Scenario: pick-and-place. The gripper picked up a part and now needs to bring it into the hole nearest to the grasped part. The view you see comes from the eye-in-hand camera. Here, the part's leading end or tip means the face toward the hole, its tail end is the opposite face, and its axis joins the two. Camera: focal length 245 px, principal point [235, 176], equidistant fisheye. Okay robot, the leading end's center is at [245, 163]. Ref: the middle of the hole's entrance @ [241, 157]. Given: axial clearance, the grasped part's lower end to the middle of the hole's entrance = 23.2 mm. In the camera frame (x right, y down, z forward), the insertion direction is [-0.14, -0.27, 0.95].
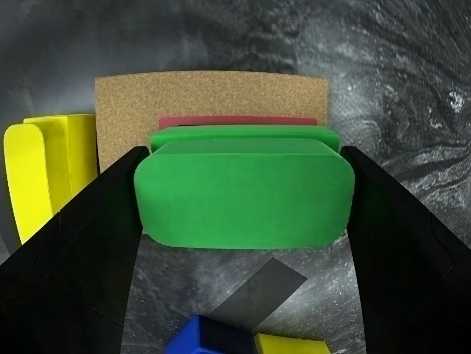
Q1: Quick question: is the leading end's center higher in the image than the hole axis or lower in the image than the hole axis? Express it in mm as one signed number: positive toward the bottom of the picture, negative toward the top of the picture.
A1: -2.1
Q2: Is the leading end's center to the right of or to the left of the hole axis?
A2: Left
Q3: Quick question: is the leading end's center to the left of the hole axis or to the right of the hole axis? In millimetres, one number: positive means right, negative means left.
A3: -2.5
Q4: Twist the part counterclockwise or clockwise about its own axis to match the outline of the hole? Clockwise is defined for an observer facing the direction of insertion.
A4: Clockwise
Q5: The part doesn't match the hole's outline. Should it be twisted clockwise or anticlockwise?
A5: clockwise
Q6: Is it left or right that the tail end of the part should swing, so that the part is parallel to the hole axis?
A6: Right
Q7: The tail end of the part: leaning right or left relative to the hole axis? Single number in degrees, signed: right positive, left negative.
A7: -11
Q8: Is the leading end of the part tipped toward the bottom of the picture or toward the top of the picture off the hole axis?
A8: Up
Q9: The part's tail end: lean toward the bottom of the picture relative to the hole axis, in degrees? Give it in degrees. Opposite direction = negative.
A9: +4
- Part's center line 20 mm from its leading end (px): [244, 181]
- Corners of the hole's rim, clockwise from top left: [174, 125], [303, 125], [299, 186], [177, 191]
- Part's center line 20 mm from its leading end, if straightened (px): [256, 177]
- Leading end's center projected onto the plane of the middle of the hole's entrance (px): [236, 153]
